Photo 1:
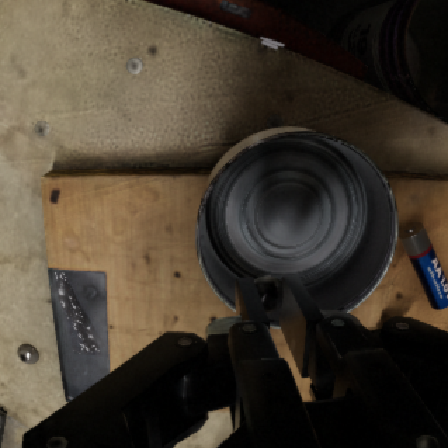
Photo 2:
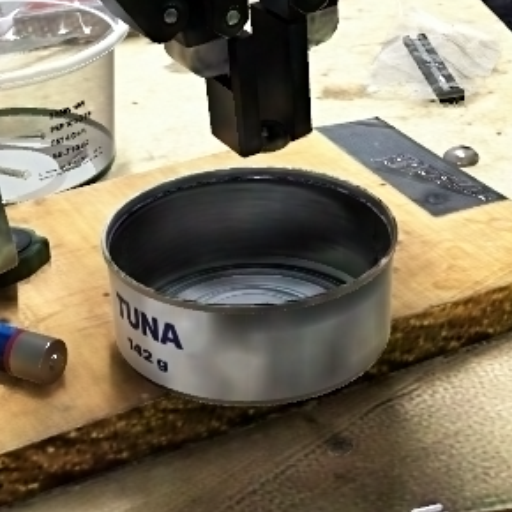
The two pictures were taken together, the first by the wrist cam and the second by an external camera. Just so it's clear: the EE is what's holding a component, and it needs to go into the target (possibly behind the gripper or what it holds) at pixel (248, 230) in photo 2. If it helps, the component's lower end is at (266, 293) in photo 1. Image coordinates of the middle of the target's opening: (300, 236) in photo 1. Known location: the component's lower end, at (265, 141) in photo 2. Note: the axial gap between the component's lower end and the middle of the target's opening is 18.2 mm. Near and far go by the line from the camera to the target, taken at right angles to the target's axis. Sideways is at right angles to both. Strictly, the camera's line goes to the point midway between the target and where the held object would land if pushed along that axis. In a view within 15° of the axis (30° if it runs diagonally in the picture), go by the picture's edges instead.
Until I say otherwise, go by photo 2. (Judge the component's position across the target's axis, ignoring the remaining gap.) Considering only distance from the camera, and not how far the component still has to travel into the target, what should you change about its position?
Move it closer to the camera

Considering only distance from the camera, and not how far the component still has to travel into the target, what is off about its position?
It is too far from the camera

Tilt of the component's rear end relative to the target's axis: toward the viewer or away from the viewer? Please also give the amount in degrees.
Toward, 4.8 deg

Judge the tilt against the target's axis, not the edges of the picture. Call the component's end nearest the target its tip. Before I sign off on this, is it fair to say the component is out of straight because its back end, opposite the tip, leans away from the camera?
No
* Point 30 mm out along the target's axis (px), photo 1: (316, 265)
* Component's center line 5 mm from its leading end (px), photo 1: (268, 298)
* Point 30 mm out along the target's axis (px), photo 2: (244, 135)
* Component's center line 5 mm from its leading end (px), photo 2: (264, 126)
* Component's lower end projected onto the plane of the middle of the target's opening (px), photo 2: (267, 196)
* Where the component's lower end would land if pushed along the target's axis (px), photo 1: (261, 274)
